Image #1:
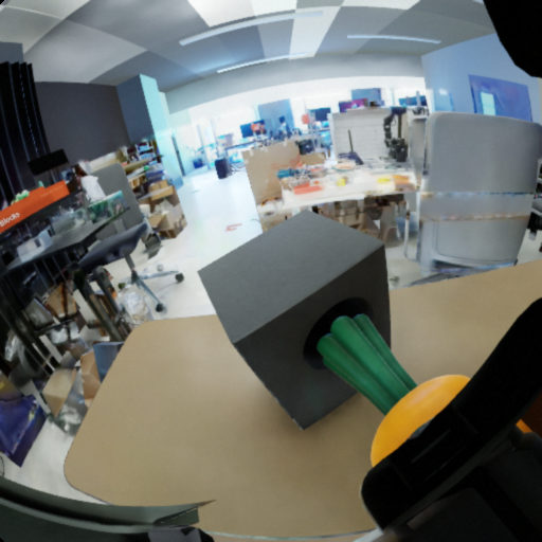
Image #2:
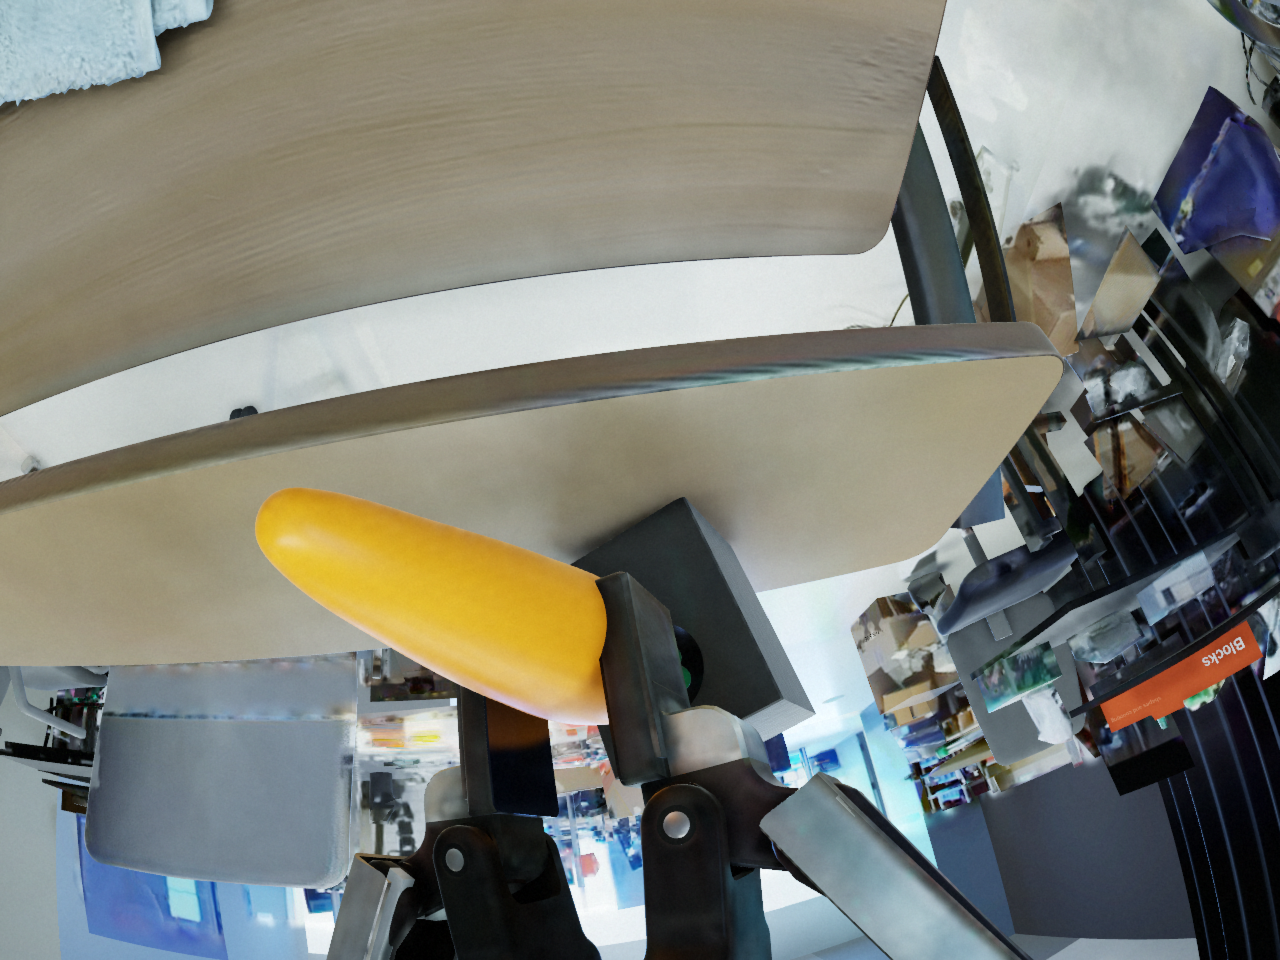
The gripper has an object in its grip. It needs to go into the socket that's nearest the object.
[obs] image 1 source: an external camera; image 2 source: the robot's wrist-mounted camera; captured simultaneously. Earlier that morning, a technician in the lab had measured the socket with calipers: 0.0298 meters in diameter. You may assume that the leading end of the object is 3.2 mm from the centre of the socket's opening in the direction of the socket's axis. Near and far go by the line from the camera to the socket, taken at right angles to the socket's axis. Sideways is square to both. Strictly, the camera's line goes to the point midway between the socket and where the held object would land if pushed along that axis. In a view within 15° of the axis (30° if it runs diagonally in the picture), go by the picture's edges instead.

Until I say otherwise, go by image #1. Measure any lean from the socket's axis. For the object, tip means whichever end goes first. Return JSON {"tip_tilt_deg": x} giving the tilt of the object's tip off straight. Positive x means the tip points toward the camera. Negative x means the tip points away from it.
{"tip_tilt_deg": -7.4}
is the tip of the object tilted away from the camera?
yes
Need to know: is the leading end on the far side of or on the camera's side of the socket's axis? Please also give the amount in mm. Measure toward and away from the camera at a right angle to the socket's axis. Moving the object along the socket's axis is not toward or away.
camera's side, 3 mm
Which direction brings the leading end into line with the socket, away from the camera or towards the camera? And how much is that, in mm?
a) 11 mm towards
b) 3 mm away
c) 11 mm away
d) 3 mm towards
b
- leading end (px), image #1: [342, 337]
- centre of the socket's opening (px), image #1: [341, 336]
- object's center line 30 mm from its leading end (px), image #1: [402, 402]
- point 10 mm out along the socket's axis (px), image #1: [359, 353]
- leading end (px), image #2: [657, 678]
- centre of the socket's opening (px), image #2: [655, 672]
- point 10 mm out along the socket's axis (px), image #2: [639, 665]
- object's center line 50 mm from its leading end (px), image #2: [581, 651]
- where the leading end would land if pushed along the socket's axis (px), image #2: [662, 680]
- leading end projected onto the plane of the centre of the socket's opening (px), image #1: [336, 332]
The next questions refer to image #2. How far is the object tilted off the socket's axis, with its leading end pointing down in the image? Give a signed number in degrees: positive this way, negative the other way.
-0.5
